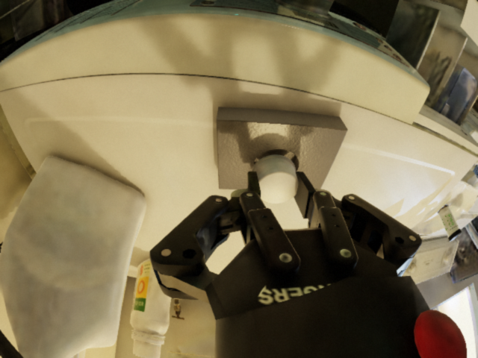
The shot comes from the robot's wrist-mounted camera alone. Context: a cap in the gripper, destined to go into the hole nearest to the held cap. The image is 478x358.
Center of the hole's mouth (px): [276, 166]
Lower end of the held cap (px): [273, 173]
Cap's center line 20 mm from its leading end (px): [277, 188]
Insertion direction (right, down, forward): [0.01, -0.75, 0.66]
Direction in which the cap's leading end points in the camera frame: [0.00, -0.63, 0.78]
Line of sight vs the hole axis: 45.8 degrees
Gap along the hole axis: 6.7 mm
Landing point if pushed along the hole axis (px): [272, 167]
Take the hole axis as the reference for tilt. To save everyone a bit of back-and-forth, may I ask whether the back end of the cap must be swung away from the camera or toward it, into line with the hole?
Away
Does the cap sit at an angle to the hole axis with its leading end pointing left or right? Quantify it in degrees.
Left, 2.7 degrees
